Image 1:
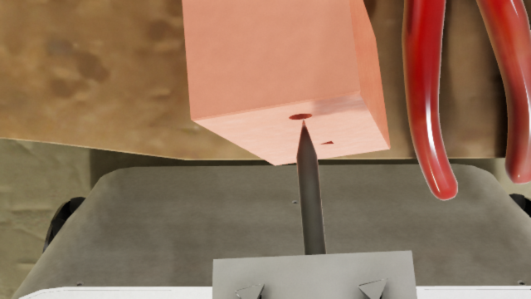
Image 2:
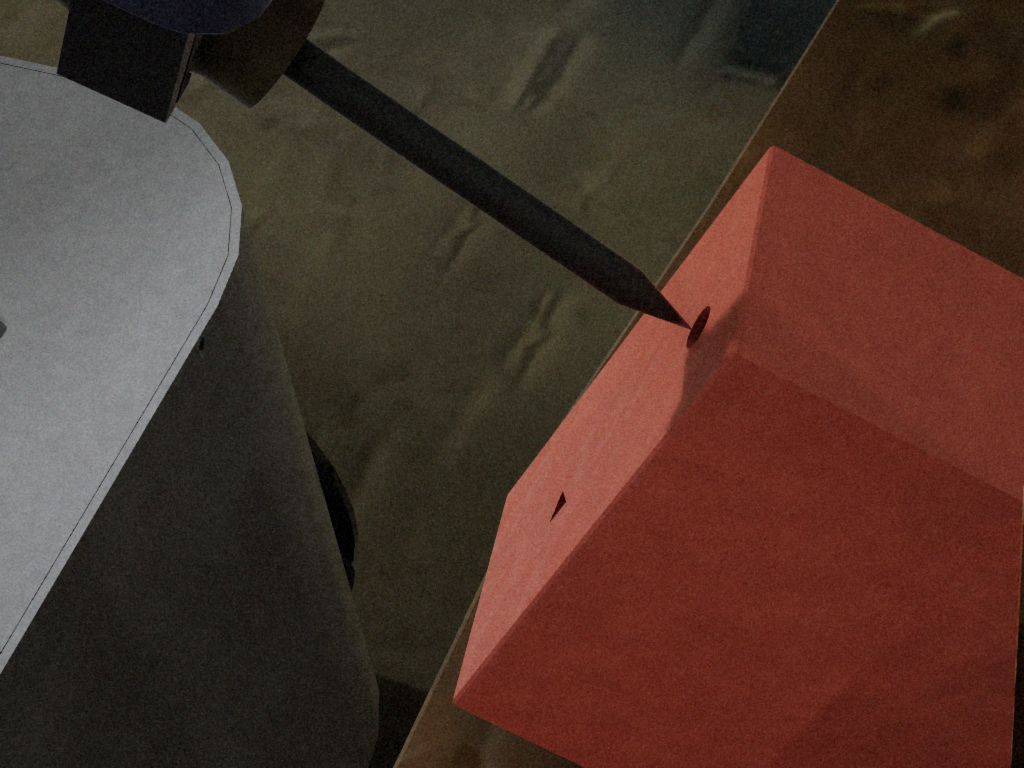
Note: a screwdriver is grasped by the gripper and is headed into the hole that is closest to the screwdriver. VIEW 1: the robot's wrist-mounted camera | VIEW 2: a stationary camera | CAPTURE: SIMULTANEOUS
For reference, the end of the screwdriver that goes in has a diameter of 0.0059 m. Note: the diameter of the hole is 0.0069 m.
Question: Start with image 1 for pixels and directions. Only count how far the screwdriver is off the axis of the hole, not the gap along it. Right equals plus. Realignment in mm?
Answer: -1 mm
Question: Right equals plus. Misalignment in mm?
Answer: 1 mm
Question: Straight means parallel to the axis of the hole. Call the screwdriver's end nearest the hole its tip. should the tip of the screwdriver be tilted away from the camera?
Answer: no
